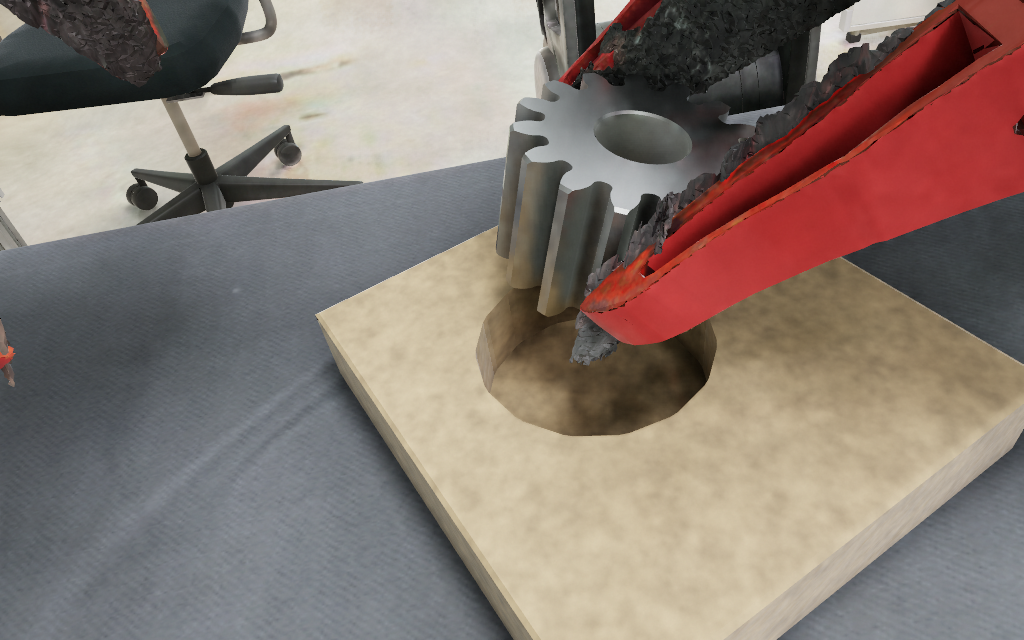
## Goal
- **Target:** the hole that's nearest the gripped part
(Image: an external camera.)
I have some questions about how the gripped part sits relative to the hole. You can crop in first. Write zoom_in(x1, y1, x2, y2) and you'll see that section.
zoom_in(320, 70, 780, 530)
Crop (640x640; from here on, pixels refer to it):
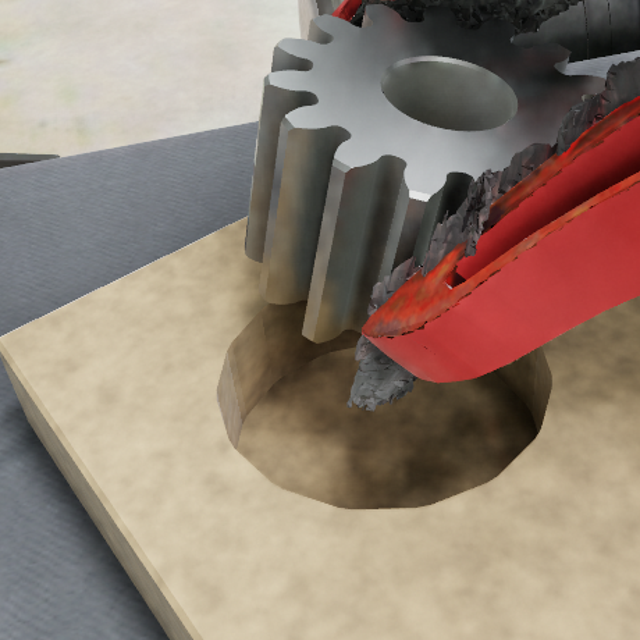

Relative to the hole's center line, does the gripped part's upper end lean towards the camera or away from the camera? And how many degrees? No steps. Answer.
0.1° towards

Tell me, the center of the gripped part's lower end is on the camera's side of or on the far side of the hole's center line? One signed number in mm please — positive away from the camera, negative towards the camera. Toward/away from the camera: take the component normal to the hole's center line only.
12.1

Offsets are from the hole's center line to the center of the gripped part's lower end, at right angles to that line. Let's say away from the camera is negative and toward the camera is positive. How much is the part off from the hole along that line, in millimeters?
-12.1 mm

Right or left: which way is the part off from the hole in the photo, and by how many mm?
Right, 3.9 mm

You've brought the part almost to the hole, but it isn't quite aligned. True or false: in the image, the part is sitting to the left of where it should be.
False

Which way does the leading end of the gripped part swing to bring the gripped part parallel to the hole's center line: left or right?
Right

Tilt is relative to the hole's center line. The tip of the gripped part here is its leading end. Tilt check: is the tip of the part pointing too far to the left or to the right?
left
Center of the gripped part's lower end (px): (404,260)
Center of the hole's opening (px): (380,375)
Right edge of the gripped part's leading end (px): (563,278)
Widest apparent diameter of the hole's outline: 333 px
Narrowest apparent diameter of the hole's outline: 241 px
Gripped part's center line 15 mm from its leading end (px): (429,166)
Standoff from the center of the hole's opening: 8.8 mm
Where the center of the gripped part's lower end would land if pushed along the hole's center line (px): (406,310)
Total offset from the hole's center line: 12.7 mm
